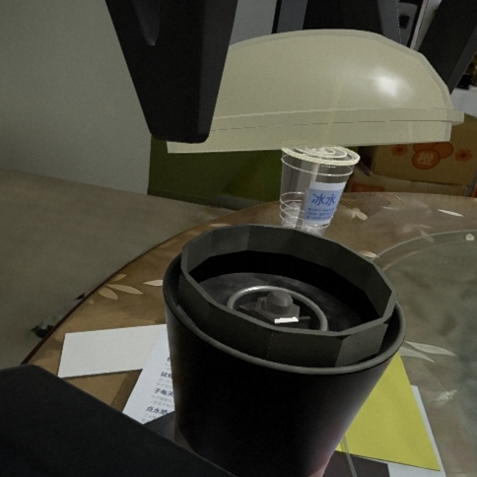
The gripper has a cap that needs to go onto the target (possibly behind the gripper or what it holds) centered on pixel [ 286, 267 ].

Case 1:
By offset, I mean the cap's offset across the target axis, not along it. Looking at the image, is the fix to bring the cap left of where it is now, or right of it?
The fix is to bring it right.
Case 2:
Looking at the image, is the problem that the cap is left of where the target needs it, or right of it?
It's left of it.
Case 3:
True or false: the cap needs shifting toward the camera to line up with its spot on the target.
False
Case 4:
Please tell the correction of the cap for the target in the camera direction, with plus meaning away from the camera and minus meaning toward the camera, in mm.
+3 mm
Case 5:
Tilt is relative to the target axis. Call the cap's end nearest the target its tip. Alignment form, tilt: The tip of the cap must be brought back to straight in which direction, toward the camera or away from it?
The tip must be brought back 13° away from the camera.
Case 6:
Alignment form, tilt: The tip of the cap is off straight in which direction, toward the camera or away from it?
The tip is off straight by 13° toward the camera.
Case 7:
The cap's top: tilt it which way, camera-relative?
Toward the camera.
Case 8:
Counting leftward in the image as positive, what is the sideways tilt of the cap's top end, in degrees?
12°
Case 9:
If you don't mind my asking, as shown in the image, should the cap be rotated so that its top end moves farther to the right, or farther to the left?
Its top end should move 12° farther to the right.
